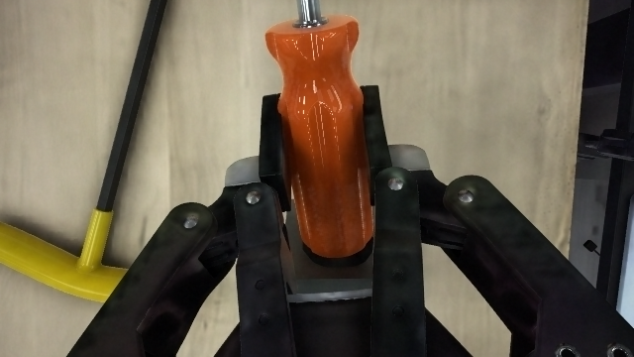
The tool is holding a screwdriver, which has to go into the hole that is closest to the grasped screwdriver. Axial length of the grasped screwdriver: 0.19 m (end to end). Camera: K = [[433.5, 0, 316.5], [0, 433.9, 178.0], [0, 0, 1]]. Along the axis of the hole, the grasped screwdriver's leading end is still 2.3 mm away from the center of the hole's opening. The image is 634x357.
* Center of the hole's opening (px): (338, 243)
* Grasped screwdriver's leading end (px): (338, 239)
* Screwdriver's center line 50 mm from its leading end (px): (323, 127)
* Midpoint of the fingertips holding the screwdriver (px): (323, 108)
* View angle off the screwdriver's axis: 52 deg
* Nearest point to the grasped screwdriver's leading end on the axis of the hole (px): (338, 239)
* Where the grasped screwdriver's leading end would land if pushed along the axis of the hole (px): (338, 243)
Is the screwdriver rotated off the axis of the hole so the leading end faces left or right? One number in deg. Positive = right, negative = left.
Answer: +5
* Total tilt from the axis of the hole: 6 deg
